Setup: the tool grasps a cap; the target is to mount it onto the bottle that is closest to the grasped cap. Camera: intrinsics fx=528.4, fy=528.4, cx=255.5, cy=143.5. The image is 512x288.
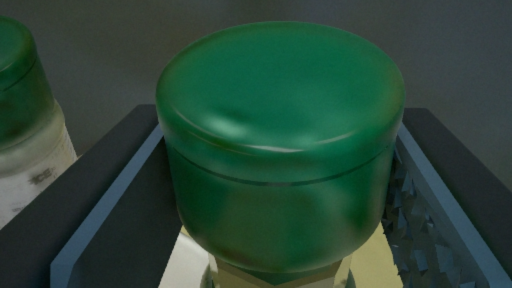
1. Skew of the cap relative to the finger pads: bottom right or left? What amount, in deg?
1° right
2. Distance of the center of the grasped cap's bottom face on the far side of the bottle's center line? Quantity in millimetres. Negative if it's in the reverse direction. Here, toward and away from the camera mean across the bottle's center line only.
-2.6
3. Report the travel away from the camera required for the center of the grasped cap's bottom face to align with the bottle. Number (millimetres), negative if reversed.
2.6
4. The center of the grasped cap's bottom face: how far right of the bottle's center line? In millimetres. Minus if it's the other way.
0.0
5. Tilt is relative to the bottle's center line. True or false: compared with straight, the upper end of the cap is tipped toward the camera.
False
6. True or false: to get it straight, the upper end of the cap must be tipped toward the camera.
True
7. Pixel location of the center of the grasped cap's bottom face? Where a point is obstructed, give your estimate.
[279, 191]
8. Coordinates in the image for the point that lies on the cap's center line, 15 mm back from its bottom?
[279, 118]
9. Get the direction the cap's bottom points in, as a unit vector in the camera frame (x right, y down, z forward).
[0.03, 0.78, 0.63]
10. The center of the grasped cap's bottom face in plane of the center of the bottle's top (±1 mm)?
no
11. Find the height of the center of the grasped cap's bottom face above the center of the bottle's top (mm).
12.7
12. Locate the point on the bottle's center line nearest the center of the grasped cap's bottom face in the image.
[280, 179]
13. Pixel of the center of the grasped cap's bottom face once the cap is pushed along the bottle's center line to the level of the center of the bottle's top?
[278, 235]
